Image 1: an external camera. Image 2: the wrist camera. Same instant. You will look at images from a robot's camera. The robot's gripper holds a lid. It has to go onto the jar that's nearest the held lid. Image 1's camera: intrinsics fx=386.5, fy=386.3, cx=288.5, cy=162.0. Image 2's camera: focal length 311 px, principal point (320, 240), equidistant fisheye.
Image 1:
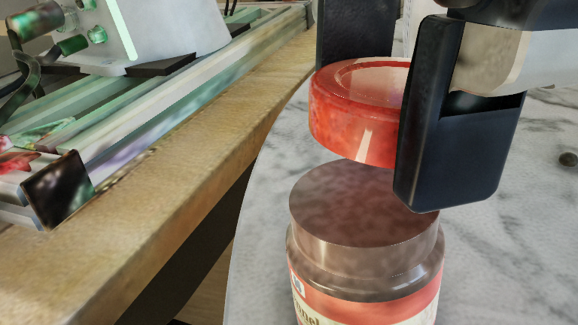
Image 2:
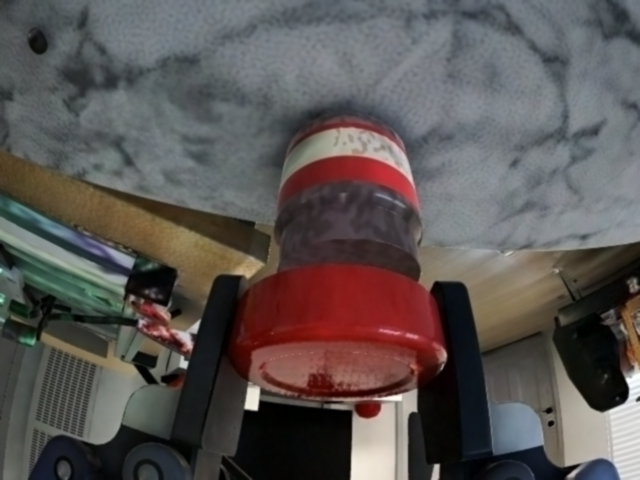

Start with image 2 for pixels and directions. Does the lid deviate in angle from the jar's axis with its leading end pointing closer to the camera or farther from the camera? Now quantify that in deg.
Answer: 7 degrees farther
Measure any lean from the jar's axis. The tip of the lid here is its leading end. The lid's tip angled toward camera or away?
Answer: away
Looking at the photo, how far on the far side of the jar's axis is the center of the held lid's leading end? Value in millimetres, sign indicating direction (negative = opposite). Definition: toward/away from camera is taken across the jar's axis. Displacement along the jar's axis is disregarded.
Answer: -10.6
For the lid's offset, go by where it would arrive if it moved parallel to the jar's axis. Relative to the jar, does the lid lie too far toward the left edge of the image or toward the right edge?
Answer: It lies too far toward the left edge.
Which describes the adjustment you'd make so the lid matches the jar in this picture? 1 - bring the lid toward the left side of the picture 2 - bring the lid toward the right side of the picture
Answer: 2
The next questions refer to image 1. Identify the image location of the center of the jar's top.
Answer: (361, 194)
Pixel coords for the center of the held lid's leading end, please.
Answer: (393, 127)
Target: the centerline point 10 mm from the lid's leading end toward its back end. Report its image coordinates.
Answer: (398, 90)
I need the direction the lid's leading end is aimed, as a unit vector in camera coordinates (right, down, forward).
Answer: [0.00, 0.87, 0.50]
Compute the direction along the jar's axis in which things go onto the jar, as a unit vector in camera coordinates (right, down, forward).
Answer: [0.11, 0.85, 0.52]
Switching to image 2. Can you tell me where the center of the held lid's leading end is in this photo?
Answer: (337, 323)
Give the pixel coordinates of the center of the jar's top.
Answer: (348, 280)
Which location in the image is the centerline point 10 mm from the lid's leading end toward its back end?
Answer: (336, 366)
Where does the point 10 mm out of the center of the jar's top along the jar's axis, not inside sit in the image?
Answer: (348, 314)
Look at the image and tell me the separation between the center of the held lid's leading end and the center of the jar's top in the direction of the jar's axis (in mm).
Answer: 16.4
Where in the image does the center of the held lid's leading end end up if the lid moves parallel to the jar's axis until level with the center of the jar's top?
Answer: (338, 260)
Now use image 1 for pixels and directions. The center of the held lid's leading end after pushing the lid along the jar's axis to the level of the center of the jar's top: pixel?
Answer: (391, 179)
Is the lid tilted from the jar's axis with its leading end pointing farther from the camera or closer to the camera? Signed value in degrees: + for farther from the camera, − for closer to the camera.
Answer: -3
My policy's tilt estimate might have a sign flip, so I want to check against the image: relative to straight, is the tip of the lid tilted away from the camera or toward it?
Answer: The tip is tilted toward the camera.
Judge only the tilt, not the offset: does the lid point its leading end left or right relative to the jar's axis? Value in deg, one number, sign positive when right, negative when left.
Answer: -6
